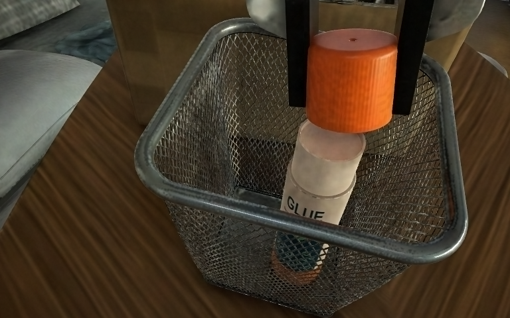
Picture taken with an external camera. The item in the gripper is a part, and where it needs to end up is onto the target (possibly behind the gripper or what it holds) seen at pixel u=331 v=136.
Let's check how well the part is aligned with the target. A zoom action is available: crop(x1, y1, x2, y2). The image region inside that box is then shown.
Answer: crop(230, 20, 420, 210)
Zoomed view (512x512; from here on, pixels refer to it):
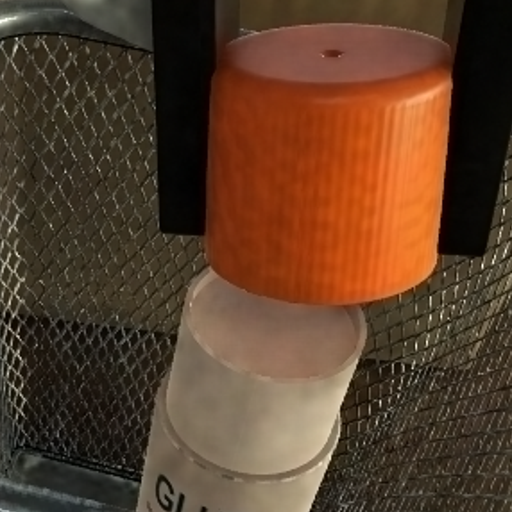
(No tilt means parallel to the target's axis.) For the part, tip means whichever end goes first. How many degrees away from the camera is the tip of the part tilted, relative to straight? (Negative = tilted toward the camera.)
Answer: -13°
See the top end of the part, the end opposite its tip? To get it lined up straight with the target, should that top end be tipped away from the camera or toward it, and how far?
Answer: Toward the camera, 13 degrees.
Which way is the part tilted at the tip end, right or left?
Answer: Right
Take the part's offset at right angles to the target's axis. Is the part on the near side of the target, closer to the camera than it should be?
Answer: No
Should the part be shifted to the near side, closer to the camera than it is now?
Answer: Yes
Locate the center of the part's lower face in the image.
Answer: (317, 251)
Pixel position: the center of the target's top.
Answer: (275, 314)
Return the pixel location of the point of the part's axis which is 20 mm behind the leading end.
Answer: (329, 92)
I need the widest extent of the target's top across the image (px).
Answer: 184 px
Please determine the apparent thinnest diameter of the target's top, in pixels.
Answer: 126 px
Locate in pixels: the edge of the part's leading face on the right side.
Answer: (436, 260)
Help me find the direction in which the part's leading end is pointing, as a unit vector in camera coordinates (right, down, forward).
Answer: [0.07, 0.84, 0.54]
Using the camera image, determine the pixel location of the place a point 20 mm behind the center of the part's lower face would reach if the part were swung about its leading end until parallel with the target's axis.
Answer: (360, 114)
